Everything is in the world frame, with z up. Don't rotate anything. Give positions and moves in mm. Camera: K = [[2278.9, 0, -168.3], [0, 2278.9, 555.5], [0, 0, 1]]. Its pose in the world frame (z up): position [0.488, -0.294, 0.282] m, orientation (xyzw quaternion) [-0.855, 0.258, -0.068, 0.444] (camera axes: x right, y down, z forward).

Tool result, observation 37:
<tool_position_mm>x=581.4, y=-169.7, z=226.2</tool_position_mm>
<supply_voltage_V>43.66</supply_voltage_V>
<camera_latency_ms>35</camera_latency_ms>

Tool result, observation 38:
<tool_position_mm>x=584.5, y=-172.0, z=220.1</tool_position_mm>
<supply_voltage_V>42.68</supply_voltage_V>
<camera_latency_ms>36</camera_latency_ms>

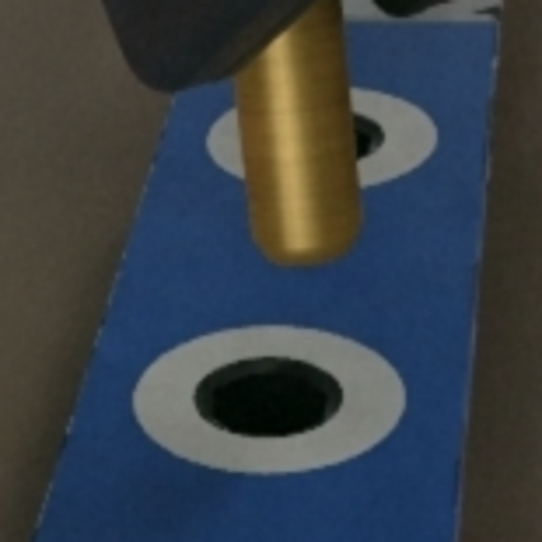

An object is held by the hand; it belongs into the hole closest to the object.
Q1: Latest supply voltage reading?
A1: 42.68 V

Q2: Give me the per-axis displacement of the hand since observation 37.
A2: x=3.1, y=-2.3, z=-6.1

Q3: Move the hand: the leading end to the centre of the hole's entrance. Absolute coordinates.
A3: x=584.7, y=-166.9, z=204.9
